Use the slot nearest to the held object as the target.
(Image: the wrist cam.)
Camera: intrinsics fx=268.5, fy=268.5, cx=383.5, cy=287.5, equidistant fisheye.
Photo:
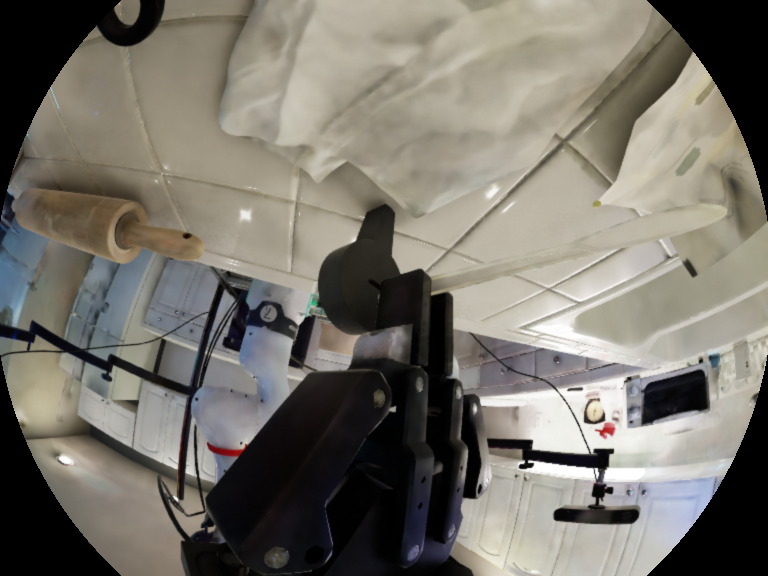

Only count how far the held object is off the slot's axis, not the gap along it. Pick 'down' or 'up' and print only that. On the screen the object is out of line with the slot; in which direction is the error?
down
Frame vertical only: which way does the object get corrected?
Toward the top
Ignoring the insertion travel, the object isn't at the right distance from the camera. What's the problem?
It's too close to the camera.
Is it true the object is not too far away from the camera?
Yes
